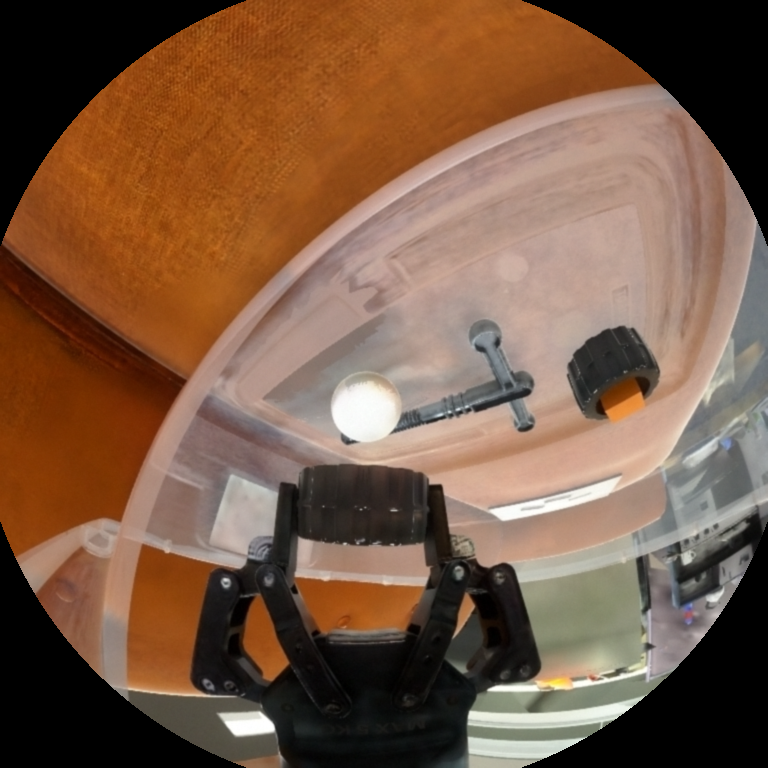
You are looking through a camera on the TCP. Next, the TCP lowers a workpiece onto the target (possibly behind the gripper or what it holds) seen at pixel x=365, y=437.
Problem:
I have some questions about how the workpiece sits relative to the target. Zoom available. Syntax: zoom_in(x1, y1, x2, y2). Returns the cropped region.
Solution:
zoom_in(250, 350, 460, 560)
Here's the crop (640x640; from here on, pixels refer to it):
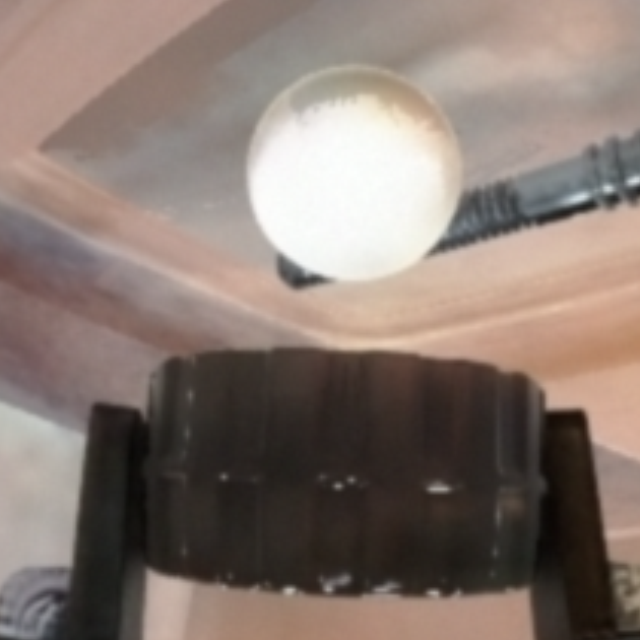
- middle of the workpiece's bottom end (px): (347, 386)
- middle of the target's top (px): (351, 267)
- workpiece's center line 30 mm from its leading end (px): (340, 576)
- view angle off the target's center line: 63°
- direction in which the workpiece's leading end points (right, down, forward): [0.02, -0.87, 0.49]
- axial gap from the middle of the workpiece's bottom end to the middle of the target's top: 18.1 mm
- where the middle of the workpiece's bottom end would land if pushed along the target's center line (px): (350, 283)
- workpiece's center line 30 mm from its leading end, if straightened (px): (343, 575)

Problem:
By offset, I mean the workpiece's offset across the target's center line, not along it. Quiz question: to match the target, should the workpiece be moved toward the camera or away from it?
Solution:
Toward it

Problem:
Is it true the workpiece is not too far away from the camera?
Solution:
No

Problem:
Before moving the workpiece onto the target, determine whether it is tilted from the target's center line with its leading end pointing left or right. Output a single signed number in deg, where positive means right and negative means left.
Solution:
1

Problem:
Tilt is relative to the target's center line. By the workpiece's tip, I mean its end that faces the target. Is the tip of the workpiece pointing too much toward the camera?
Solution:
Yes

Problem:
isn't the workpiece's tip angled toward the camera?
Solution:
yes
